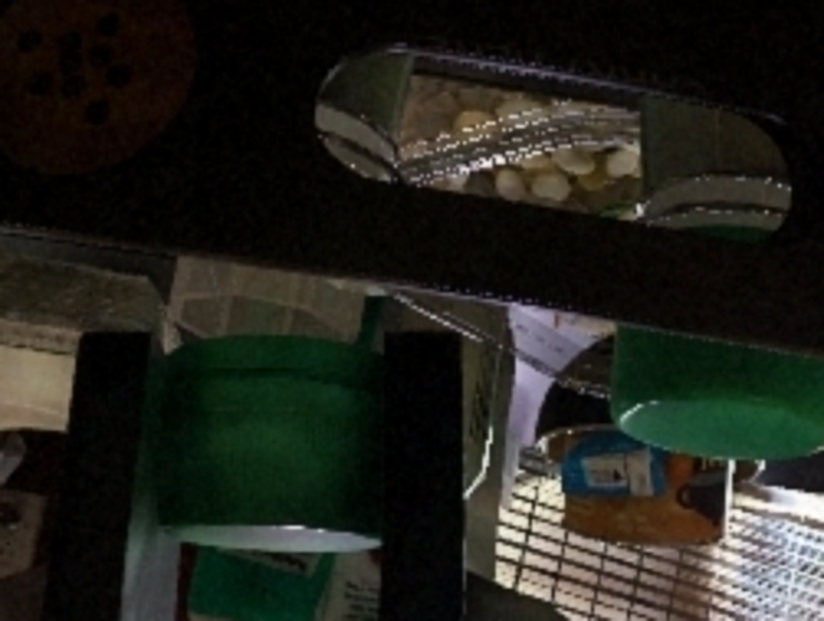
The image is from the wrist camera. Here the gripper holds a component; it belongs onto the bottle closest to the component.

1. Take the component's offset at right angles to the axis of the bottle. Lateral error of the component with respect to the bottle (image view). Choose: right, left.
Right

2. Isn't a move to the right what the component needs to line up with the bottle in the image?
No

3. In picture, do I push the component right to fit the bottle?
No

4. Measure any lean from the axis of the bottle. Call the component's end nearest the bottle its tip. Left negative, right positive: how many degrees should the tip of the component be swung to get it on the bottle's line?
8°

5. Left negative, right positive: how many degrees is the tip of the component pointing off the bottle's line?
-8°

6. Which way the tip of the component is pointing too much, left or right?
It points too much to the left.
